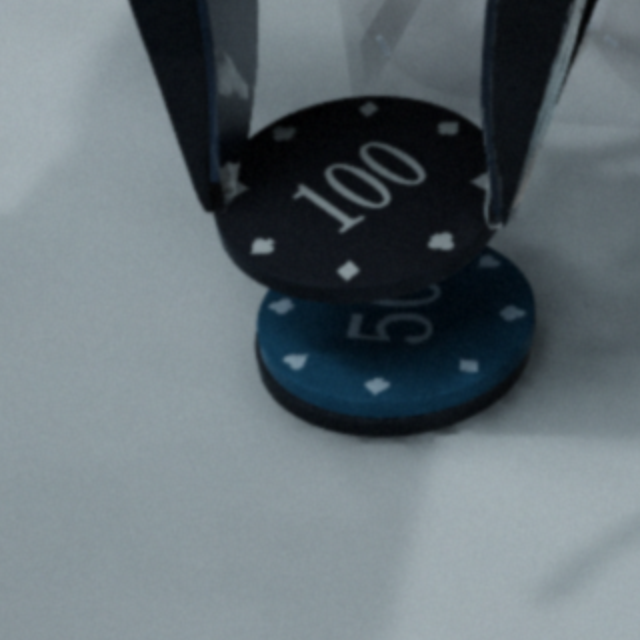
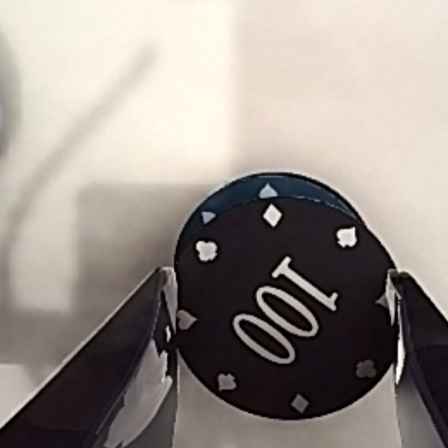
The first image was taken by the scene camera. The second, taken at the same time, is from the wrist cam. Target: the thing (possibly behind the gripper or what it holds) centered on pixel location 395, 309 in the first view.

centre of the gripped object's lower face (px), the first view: [361, 201]
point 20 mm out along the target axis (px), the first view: [384, 188]
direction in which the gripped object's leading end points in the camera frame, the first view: [0.07, 0.74, 0.67]
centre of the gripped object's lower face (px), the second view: [286, 308]
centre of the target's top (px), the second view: [273, 275]
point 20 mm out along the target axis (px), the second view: [264, 310]
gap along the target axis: 17 mm
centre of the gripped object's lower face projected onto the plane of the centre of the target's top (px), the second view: [291, 278]
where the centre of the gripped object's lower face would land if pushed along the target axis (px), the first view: [372, 304]

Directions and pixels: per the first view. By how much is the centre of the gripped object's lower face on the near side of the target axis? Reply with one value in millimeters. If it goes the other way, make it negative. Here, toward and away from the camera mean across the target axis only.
-2

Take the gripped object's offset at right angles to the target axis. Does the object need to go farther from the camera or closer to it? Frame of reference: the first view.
Closer to the camera, by 2 mm.

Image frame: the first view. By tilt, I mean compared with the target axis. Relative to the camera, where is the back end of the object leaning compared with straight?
Toward the camera

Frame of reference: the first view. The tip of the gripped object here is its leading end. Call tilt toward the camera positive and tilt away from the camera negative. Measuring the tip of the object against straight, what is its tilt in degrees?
-7°

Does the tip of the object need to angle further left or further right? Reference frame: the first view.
Further left

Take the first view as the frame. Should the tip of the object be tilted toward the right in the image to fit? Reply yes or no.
no
